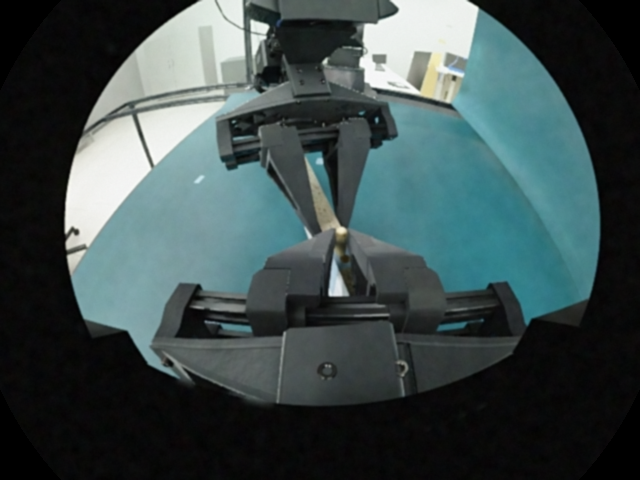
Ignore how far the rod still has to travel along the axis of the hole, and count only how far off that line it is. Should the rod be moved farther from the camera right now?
No
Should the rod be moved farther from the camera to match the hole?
No
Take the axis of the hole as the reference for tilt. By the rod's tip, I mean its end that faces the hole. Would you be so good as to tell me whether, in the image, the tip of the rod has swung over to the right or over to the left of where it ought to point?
It has swung 4° over to the right.
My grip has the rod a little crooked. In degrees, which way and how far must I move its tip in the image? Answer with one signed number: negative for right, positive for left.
4°
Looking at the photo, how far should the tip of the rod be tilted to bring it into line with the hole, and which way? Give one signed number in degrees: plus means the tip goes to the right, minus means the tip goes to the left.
-4°
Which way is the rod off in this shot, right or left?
It's off to the left.
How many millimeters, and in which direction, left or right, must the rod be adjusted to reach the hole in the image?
4.1 mm, right
